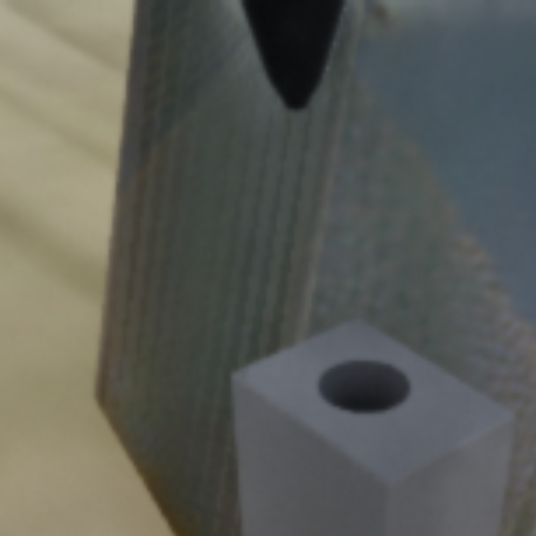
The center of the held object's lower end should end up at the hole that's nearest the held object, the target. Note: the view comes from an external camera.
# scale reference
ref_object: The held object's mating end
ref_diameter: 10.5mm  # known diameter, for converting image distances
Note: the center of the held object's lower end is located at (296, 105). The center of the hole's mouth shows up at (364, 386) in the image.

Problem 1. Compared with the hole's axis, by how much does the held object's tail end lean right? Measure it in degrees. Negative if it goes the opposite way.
-1
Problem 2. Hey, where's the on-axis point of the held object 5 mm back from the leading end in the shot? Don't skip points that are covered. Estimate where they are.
(295, 52)
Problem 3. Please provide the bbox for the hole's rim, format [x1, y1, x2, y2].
[318, 360, 410, 412]
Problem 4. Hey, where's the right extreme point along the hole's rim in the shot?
(410, 386)
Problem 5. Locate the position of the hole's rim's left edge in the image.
(317, 385)
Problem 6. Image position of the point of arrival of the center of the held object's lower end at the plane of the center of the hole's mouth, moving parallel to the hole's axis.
(301, 392)
